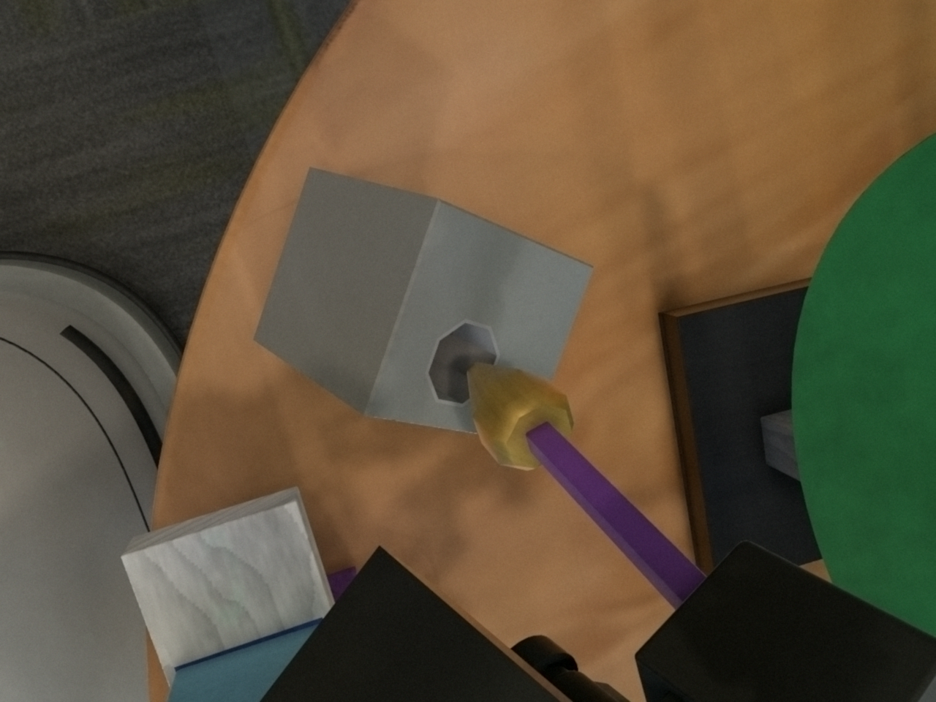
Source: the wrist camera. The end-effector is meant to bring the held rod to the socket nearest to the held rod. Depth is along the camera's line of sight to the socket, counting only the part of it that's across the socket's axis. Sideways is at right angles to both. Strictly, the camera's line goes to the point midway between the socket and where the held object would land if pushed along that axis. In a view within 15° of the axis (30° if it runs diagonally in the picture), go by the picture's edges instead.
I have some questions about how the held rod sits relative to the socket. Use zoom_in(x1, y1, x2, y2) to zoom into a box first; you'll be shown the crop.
zoom_in(340, 200, 790, 650)
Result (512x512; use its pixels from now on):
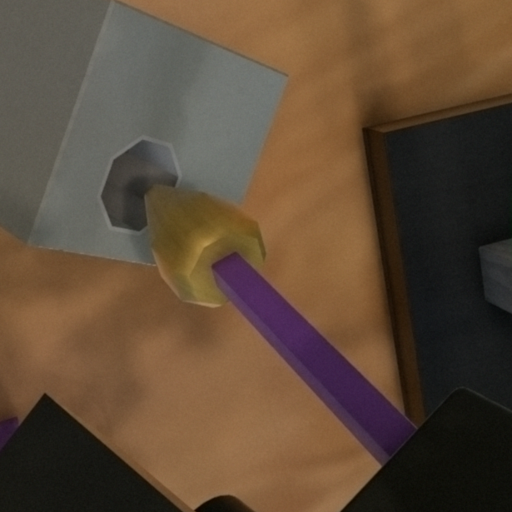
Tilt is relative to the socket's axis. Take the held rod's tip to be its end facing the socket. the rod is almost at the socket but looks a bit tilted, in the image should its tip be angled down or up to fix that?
its tip should be angled down.
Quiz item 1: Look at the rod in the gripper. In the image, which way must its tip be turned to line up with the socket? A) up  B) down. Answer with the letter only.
B
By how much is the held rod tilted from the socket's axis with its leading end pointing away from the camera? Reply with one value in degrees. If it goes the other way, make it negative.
9
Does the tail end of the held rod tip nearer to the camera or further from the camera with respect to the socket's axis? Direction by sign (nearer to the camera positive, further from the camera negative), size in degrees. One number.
9
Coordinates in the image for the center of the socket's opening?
[140, 186]
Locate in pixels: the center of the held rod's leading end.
[154, 193]
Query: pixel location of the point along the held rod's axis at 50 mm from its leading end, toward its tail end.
[363, 410]
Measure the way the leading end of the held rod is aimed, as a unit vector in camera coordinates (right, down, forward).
[-0.41, -0.41, 0.81]
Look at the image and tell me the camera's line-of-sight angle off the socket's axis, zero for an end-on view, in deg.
43 deg
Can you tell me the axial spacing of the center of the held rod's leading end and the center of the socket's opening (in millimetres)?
2.7 mm
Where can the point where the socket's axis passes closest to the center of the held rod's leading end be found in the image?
[152, 191]
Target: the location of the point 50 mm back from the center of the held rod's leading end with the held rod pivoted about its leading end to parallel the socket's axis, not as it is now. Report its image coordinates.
[452, 341]
